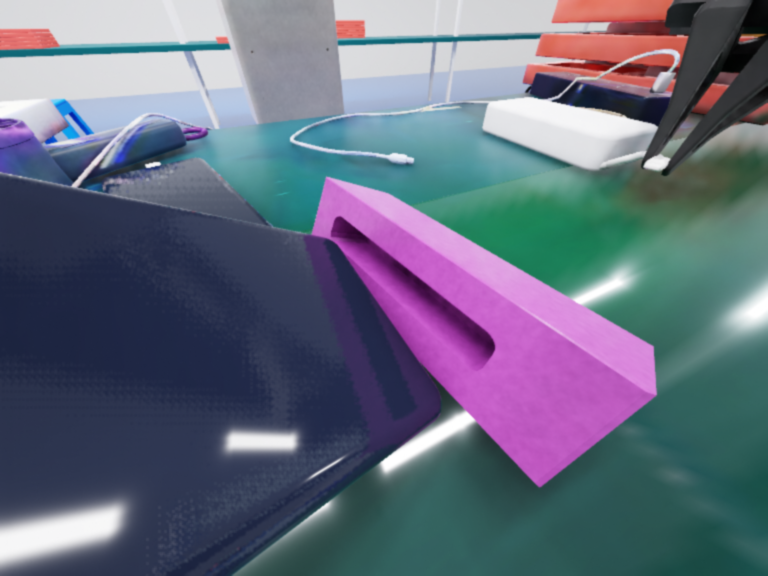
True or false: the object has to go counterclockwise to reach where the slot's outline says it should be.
True.

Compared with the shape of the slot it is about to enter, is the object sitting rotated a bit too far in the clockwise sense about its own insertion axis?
Yes

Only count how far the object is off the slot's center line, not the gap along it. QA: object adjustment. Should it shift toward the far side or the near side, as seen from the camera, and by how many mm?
Near side, 7.9 mm

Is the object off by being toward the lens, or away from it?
Away from the lens, 7.9 mm.

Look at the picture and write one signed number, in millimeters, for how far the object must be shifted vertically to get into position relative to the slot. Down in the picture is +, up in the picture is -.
-11.6 mm

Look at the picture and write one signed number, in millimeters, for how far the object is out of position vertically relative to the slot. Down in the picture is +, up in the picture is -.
+11.6 mm

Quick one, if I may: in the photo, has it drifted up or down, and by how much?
Down, 11.6 mm

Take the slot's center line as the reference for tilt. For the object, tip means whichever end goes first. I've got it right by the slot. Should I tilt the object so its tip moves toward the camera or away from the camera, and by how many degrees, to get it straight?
Tip toward the camera, 6°

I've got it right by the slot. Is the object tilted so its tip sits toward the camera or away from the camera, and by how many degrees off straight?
Tip away from the camera, 6°

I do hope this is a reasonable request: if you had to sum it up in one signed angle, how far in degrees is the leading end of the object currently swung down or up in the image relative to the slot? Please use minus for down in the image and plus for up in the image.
-4°
